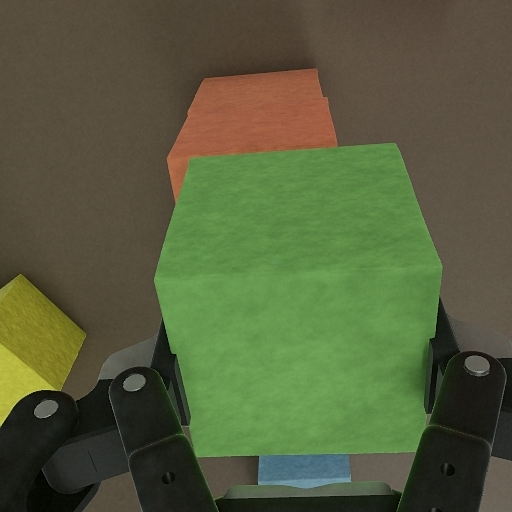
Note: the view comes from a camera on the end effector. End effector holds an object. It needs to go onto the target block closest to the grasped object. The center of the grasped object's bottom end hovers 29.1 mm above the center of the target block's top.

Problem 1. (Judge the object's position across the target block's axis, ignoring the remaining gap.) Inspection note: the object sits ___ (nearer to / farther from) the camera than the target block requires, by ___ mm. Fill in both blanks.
Nearer to, 12.3 mm
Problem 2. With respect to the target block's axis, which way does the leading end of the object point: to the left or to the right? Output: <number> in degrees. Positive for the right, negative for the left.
-1
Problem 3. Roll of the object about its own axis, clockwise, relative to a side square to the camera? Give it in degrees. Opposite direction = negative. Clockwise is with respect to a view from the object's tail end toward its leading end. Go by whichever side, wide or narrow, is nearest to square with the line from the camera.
-1
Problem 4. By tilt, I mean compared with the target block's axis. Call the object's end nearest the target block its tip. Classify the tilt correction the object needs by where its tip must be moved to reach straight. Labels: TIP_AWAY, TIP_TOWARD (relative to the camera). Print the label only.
TIP_AWAY
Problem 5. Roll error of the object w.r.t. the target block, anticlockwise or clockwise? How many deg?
Clockwise, 1°
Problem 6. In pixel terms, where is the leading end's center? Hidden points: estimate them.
(296, 235)
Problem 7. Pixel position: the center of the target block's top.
(259, 226)
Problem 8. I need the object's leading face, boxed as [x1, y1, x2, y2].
[188, 141, 396, 312]
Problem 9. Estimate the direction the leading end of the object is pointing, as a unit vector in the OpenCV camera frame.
[0.03, -0.58, 0.82]
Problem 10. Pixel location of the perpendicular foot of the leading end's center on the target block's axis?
(255, 265)
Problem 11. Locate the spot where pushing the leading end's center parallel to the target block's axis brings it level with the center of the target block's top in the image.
(296, 198)
